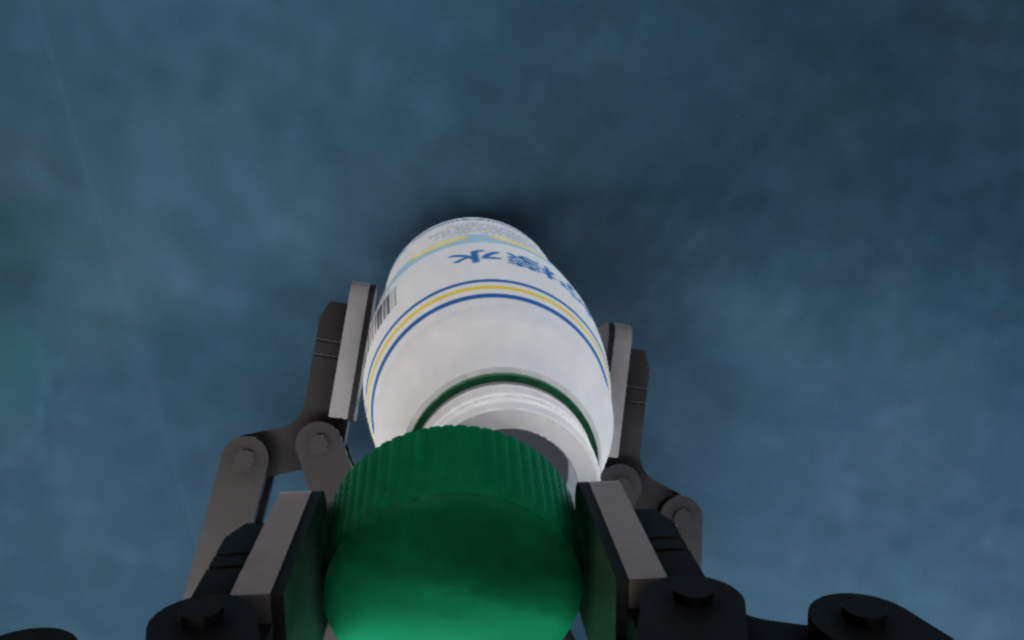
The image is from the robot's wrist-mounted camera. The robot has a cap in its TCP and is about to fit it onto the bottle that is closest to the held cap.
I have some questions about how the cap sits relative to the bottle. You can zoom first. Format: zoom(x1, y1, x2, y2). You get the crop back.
zoom(120, 70, 690, 640)
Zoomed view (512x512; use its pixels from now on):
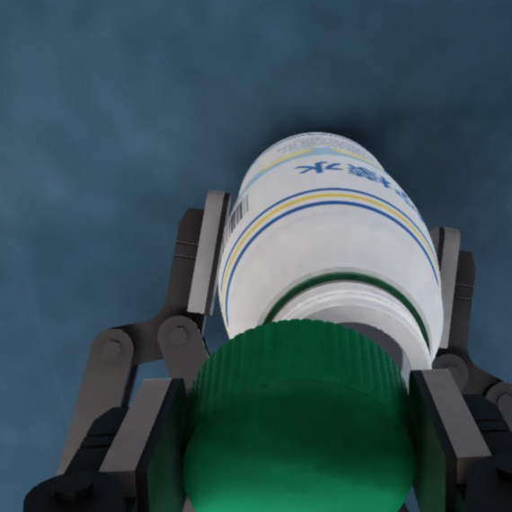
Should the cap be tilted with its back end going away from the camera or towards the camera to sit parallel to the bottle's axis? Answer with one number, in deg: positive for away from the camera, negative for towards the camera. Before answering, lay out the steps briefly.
If it were straight, the cap would be seen about 24° from end-on
It's seen about 39° from end-on
Its back end leans 39 - 24 = 15° away from the camera, so its leading end points towards the camera
Answer: -15
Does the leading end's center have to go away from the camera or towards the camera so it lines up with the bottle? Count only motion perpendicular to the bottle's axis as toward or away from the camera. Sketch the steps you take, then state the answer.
Leading end at (298, 411), bottle at (347, 384)
Gap along the axis ≈ 8.2 mm
Pushed straight on, it lands at (298, 393)
Its miss has a component of 3.3 px away from the camera
Scale that way ≈ 4.69 px/mm
Offset = 3.3 / 4.69 = 0.7 mm
Answer: towards
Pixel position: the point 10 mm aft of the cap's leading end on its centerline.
(299, 447)
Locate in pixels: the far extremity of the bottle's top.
(355, 463)
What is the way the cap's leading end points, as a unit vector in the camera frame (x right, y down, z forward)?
[-0.07, -0.45, 0.89]
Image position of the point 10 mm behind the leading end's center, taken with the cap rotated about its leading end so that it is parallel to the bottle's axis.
(299, 434)
